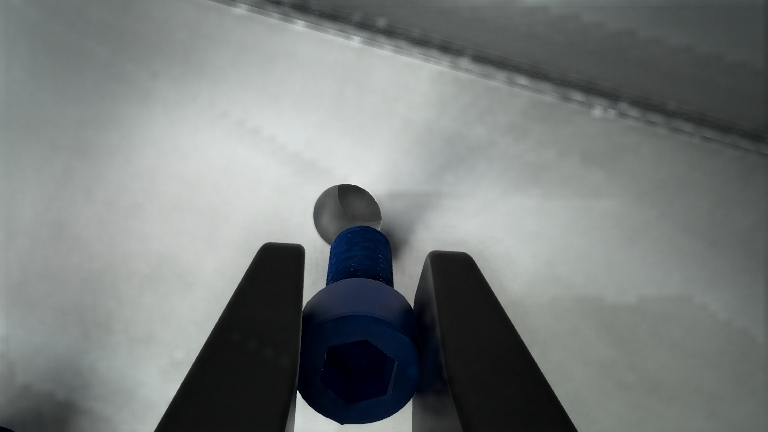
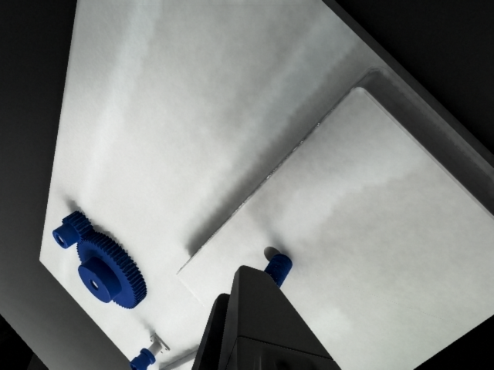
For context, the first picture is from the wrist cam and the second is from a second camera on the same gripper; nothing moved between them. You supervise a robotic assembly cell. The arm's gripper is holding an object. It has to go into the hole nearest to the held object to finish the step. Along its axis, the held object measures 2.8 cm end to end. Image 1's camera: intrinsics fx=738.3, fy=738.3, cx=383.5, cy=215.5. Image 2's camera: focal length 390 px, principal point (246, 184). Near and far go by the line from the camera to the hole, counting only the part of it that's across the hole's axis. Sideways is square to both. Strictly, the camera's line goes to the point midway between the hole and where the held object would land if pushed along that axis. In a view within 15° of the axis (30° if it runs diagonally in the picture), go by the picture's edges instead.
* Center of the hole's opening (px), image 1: (347, 217)
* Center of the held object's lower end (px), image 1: (361, 252)
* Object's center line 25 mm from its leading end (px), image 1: (357, 354)
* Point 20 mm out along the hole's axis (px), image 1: (306, 267)
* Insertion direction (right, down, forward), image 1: [0.17, -0.26, 0.95]
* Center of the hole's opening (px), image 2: (273, 256)
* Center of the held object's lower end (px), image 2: (282, 262)
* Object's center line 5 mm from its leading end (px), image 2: (277, 269)
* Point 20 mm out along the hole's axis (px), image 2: (244, 290)
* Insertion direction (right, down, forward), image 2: [0.57, -0.48, 0.67]
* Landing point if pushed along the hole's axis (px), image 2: (284, 260)
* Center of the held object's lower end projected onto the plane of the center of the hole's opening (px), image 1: (362, 249)
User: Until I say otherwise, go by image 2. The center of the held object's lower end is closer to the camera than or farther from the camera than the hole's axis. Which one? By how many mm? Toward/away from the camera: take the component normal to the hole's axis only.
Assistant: Closer, 3 mm
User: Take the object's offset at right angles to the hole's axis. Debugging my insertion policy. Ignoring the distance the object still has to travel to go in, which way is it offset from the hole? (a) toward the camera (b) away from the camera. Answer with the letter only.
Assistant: a
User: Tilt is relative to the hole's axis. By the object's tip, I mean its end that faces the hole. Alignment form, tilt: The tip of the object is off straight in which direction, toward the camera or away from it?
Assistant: The tip is off straight by 11° away from the camera.
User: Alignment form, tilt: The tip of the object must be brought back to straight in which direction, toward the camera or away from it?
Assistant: The tip must be brought back 11° toward the camera.
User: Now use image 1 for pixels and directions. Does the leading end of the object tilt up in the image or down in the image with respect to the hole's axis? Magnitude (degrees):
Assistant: Up, 6°
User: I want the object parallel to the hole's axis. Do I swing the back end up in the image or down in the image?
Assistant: Up
